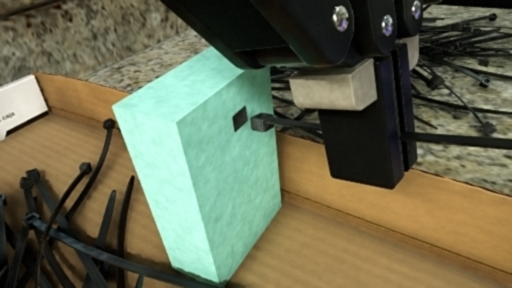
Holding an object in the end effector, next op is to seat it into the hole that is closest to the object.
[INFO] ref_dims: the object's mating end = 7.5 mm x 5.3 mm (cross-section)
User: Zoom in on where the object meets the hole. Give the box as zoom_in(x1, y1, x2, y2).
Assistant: zoom_in(200, 10, 360, 170)
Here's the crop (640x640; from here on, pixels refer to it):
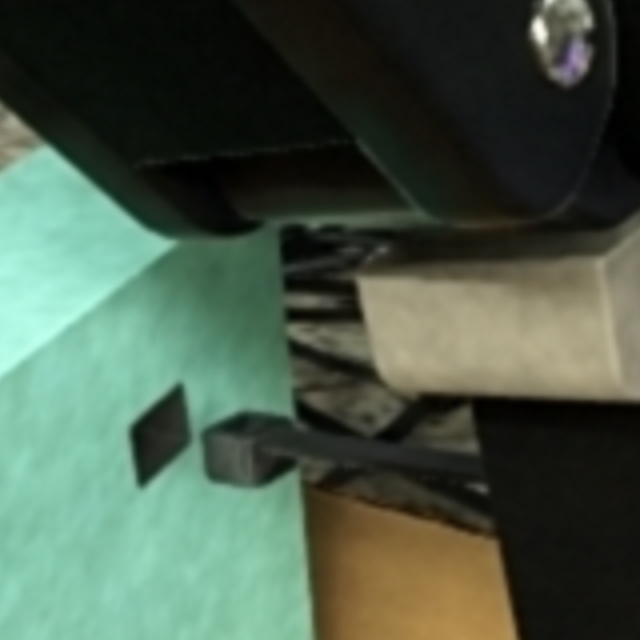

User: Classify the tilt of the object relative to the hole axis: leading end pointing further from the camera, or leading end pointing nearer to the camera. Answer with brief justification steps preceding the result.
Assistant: If it were straight, the object would be seen about 61° from end-on
It's seen about 47° from end-on
Its rear end leans 61 - 47 = 14° nearer to the camera, so its leading end points further from the camera
Final answer: Further

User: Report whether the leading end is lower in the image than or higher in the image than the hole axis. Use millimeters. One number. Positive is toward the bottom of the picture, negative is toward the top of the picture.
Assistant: -0.5

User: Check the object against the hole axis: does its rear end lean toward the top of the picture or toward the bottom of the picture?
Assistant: Up

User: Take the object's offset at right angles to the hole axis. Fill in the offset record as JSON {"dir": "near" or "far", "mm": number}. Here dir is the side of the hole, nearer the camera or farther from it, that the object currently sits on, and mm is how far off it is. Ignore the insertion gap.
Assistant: {"dir": "near", "mm": 2.1}

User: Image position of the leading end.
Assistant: (221, 443)

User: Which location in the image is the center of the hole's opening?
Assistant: (161, 435)

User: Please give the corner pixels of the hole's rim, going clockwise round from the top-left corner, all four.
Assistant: (130, 427), (181, 382), (189, 442), (140, 488)

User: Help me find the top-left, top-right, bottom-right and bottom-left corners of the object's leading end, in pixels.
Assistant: (191, 431), (242, 407), (250, 456), (199, 481)

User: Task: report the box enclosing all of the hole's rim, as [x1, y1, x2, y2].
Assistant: [130, 382, 189, 488]

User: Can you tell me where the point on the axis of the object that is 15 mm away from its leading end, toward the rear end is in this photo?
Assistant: (343, 460)

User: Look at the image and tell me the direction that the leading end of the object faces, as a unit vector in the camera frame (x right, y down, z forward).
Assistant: [-0.73, -0.14, 0.67]

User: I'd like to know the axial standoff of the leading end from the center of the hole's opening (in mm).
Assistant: 8.2

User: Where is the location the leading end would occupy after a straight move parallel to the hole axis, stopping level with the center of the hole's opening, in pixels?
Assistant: (151, 427)

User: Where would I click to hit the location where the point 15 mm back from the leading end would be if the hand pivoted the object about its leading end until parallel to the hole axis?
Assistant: (360, 475)

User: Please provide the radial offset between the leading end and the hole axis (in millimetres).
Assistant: 2.1
